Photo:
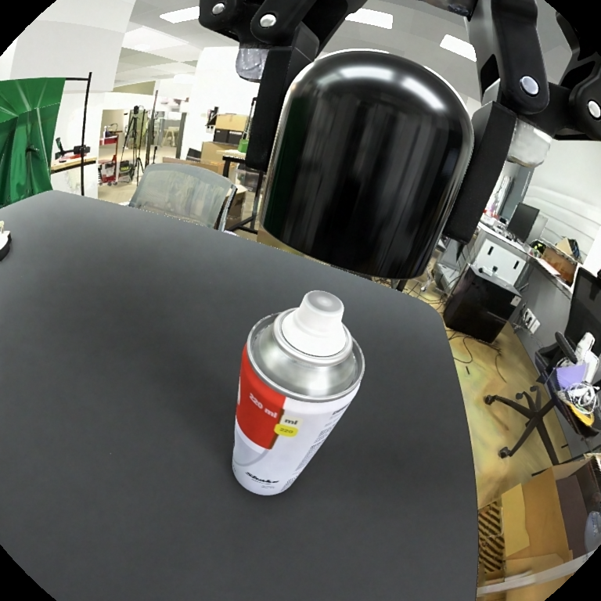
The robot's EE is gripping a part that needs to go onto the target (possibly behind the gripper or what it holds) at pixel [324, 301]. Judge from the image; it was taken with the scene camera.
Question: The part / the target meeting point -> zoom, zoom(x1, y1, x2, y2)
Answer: zoom(190, 50, 550, 410)
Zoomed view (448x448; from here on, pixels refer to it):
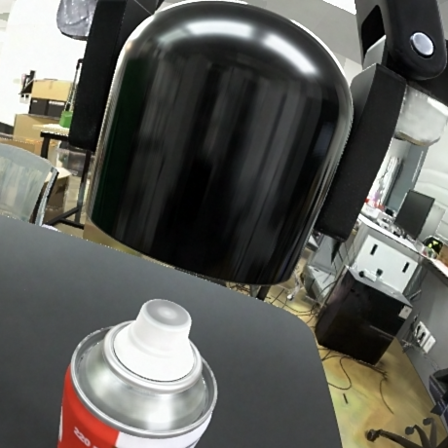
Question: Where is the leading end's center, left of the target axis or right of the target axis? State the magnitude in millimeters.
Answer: Left, 1 mm
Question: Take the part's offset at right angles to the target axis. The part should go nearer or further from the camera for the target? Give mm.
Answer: Further, 3 mm.
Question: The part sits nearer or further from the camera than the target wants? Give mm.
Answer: Nearer, 3 mm.
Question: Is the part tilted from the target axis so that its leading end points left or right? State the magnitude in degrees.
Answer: 0°
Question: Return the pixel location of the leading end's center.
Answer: [192, 228]
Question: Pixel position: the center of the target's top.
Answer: [167, 312]
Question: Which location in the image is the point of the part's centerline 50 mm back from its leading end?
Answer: [252, 32]
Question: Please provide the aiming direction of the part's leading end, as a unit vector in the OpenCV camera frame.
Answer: [-0.23, 0.81, 0.54]
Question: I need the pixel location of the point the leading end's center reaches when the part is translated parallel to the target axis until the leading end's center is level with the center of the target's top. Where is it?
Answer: [163, 316]
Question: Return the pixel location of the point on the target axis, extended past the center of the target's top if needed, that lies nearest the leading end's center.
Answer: [196, 226]
